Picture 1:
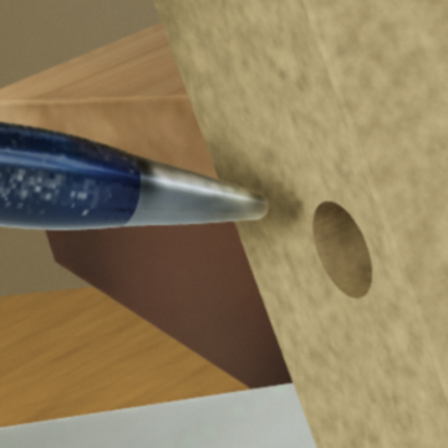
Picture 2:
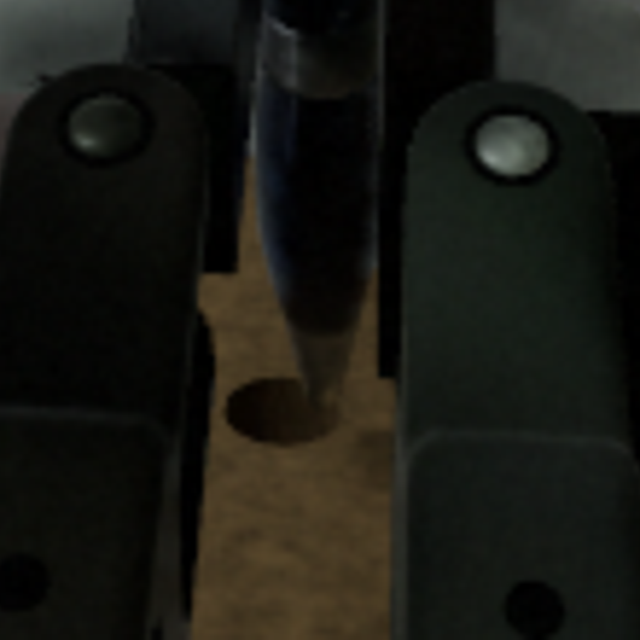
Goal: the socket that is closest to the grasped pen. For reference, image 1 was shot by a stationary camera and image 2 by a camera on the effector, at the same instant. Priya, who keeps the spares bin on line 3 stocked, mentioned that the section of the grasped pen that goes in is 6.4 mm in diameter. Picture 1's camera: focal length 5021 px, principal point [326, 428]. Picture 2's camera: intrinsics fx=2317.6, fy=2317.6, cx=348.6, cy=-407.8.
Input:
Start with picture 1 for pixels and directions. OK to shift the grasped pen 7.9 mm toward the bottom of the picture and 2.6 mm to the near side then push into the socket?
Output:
No. Tilt the grasped pen's rear end 24° toward the bottom of the picture and 7° to the far side, pivoting on its leading end. Then make that move, and push it straight in.
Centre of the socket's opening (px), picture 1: [342, 249]
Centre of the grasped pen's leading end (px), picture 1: [263, 206]
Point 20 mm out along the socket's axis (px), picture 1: [197, 308]
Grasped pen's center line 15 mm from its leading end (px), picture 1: [150, 192]
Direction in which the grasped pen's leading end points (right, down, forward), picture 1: [0.84, 0.08, 0.54]
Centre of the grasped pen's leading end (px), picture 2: [323, 401]
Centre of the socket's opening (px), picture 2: [282, 410]
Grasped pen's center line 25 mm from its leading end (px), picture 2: [321, 243]
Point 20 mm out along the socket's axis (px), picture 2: [292, 229]
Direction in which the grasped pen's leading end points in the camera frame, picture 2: [0.00, 0.78, 0.62]
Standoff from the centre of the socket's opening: 6.1 mm
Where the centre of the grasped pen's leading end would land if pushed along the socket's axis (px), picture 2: [320, 456]
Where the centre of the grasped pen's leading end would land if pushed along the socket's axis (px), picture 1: [307, 189]
